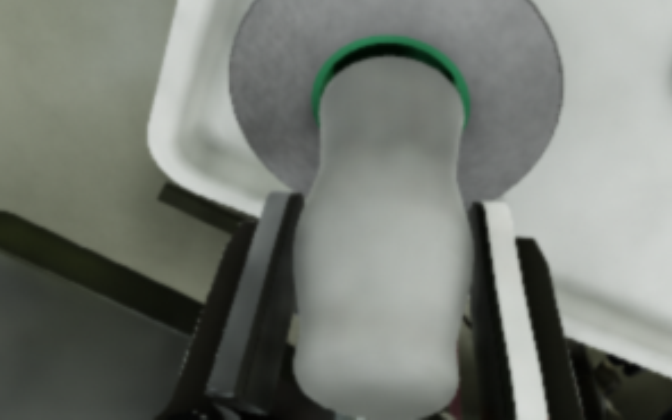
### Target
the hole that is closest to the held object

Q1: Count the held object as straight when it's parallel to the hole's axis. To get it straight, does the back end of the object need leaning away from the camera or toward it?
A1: Toward the camera
